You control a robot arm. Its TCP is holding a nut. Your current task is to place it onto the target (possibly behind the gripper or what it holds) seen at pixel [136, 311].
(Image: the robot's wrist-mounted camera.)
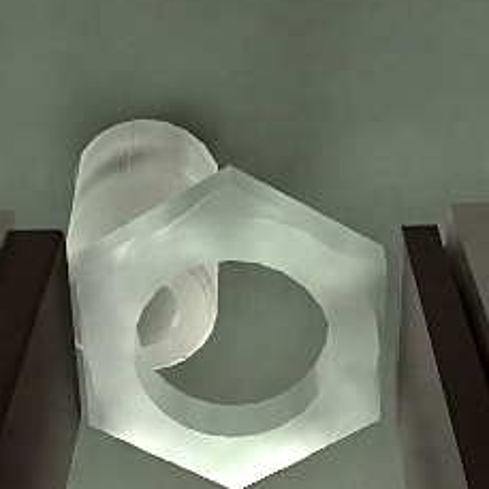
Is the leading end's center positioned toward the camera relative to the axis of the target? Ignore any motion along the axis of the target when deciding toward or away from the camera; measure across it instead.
Yes

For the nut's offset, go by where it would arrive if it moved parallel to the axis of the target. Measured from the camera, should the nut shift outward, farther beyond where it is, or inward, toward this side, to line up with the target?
Outward

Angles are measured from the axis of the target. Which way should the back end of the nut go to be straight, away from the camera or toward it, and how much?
Away from the camera, 7 degrees.

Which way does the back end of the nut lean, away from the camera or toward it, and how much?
Toward the camera, 7 degrees.

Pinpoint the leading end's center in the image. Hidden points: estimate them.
(232, 322)

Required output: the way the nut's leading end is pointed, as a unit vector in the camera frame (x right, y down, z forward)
[-0.01, -0.57, 0.82]

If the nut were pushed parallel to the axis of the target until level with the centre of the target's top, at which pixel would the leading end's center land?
(233, 225)
